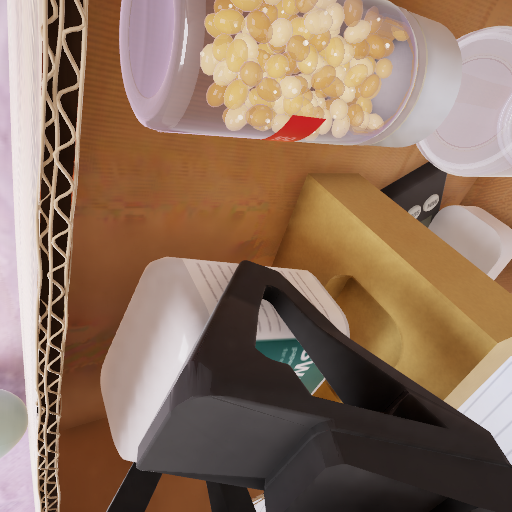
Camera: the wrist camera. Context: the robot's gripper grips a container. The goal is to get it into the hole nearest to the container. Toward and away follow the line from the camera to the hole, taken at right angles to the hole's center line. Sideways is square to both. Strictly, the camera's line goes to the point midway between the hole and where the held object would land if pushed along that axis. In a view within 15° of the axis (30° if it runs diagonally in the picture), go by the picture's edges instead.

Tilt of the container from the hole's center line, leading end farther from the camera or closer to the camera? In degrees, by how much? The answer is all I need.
Farther, 10°
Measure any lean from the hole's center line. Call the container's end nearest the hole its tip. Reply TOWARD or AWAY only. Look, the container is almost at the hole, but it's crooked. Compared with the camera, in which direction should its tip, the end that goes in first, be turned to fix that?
TOWARD
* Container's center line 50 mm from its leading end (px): [171, 359]
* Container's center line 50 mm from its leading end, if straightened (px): [165, 387]
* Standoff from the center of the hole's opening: 21 mm
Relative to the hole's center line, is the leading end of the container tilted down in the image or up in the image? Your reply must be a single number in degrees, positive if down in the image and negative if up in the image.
9
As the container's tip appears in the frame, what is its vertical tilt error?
Tip tilted down
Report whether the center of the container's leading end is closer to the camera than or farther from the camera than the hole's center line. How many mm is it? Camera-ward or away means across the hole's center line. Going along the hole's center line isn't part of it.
Farther, 6 mm
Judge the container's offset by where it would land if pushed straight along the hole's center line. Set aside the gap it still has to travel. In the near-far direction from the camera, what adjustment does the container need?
Move it nearer the camera.
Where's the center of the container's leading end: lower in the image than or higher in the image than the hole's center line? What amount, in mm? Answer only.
Higher, 7 mm
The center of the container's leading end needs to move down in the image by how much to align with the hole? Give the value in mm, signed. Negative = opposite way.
7
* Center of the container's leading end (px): [285, 350]
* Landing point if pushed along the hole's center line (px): [324, 338]
